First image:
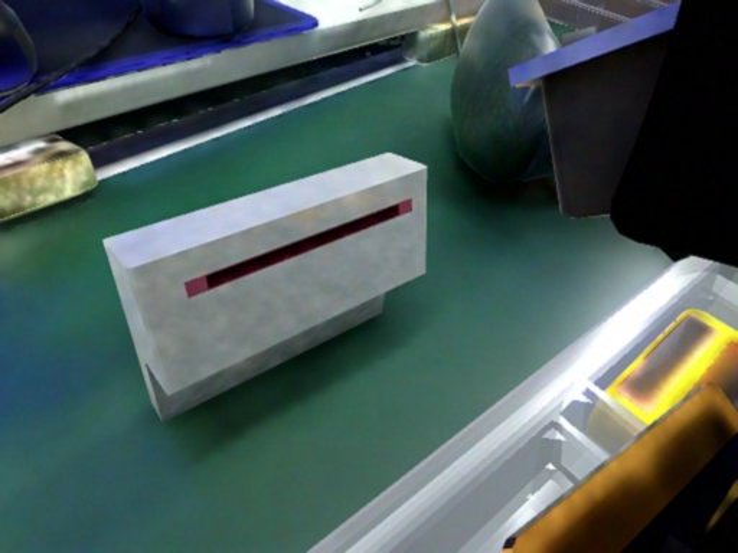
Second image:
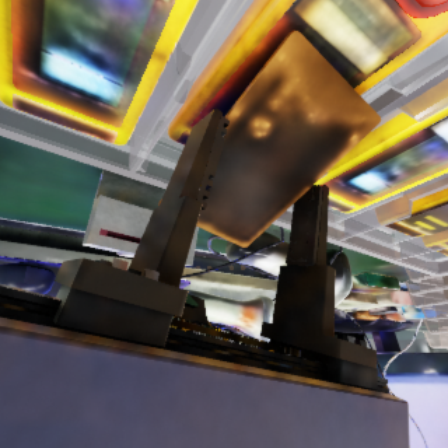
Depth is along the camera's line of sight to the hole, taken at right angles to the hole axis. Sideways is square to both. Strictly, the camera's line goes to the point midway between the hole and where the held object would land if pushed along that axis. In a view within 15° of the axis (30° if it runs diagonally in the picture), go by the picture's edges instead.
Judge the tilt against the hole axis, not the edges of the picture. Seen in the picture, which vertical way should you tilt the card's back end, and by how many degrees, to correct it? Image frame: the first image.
Up, 28°
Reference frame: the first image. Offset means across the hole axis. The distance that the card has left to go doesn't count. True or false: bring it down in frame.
False
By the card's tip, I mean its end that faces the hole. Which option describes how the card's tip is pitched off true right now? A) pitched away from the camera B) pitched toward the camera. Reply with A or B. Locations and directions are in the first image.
B
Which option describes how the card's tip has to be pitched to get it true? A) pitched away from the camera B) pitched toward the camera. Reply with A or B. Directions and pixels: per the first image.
A
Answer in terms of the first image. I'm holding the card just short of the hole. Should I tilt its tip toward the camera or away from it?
Away from the camera.
